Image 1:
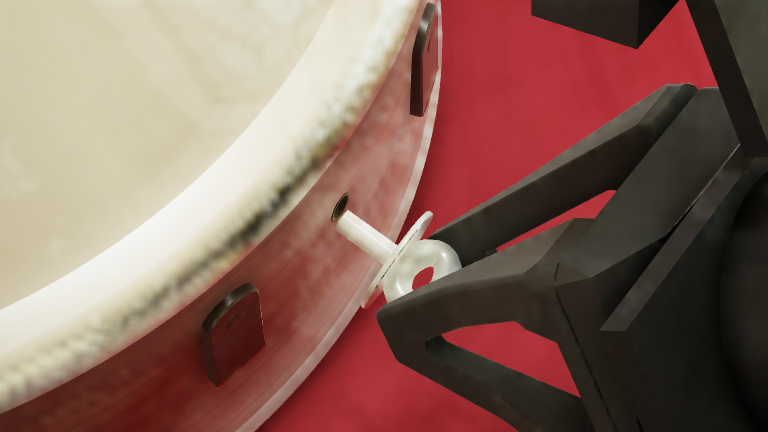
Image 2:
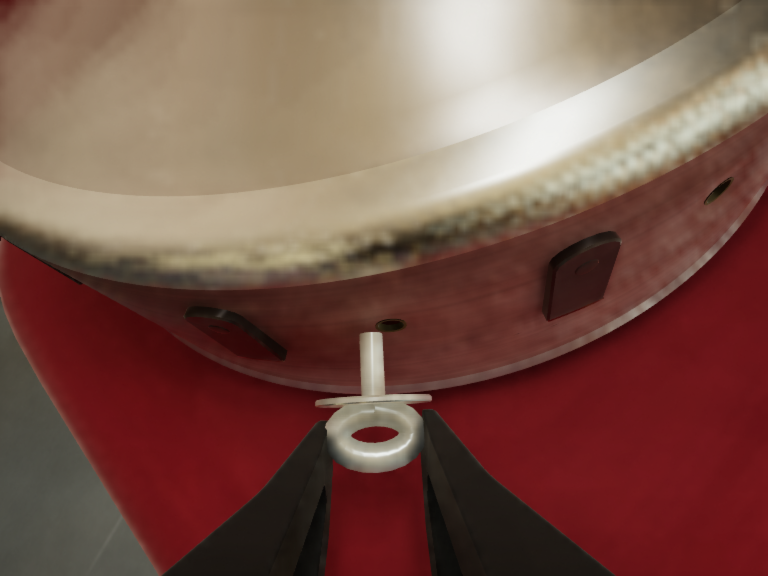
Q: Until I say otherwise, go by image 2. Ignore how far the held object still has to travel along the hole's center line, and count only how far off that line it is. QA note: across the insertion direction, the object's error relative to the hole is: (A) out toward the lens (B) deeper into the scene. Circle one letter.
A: A

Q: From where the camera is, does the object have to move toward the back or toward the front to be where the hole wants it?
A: back

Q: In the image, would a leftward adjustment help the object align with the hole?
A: No

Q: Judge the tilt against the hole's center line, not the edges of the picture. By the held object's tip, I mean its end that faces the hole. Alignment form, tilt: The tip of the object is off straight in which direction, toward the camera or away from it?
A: The tip is off straight by 12° toward the camera.

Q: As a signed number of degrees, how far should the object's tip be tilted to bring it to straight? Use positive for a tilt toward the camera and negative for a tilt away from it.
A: -12°
